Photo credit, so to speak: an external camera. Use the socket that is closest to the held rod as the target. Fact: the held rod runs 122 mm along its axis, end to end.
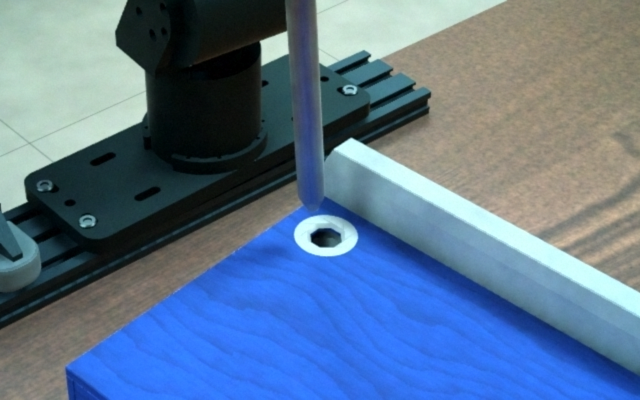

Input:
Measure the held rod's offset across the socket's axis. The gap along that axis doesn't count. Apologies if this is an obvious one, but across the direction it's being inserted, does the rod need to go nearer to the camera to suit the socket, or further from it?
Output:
further

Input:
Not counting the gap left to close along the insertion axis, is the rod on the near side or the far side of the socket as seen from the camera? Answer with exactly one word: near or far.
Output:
near

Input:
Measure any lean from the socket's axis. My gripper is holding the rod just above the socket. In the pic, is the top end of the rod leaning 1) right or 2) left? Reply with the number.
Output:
2

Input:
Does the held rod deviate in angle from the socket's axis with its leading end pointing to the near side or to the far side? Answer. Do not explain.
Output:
far side

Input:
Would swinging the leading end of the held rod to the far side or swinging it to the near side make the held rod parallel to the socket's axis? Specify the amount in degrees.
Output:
near side, 4.4°
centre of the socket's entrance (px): [326, 235]
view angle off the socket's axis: 50.0°
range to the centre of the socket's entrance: 37.8 cm
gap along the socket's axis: 12 mm
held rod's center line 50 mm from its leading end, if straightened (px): [319, 54]
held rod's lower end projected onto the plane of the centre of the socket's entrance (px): [311, 241]
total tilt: 6.1°
